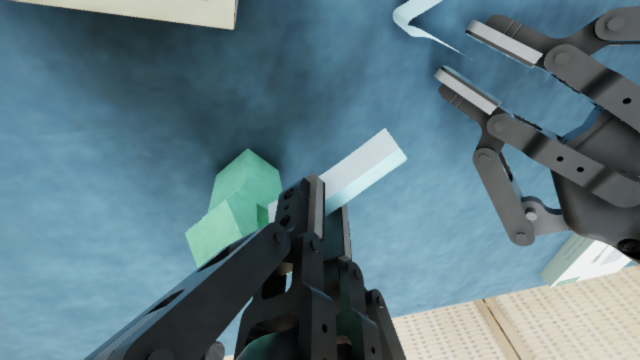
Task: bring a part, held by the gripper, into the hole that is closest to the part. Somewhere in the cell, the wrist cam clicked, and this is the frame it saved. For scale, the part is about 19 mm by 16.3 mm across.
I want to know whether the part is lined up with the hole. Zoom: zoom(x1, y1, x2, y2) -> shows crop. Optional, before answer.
zoom(230, 100, 400, 270)
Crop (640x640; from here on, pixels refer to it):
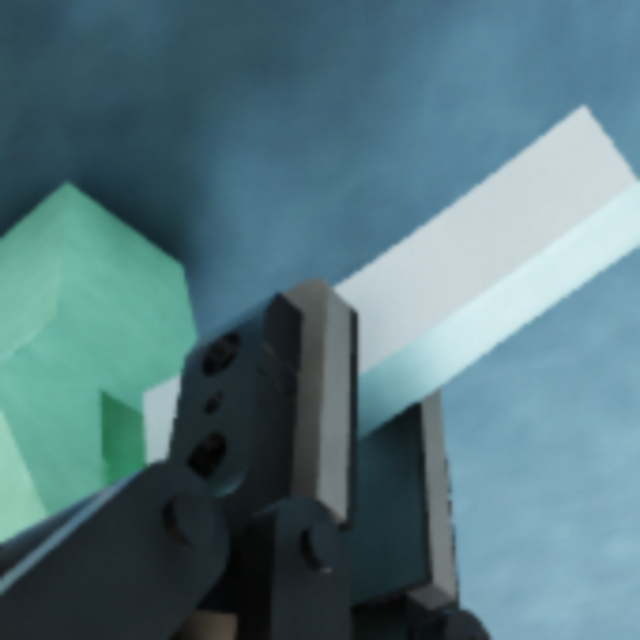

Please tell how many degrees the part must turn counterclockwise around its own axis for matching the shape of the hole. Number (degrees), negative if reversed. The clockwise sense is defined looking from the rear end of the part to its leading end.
4

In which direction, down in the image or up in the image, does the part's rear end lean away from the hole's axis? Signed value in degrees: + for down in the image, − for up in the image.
0

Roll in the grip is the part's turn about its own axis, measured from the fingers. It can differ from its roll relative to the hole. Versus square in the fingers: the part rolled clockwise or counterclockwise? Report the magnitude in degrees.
counterclockwise, 2°

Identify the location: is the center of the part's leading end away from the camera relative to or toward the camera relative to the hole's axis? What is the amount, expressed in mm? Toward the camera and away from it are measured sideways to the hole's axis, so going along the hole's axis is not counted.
away, 1.9 mm

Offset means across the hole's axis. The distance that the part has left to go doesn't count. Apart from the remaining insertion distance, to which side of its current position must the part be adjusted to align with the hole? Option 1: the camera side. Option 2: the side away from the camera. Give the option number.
1

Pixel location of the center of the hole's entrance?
(146, 464)

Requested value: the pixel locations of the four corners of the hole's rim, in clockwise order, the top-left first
(99, 388), (182, 437), (193, 542), (103, 496)

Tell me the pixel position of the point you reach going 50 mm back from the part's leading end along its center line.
(455, 270)

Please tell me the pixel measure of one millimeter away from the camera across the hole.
3.7

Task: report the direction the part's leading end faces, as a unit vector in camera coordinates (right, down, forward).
[-0.77, 0.57, 0.29]

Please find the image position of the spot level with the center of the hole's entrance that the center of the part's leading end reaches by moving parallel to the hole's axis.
(164, 478)

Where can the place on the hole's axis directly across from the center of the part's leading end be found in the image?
(166, 450)
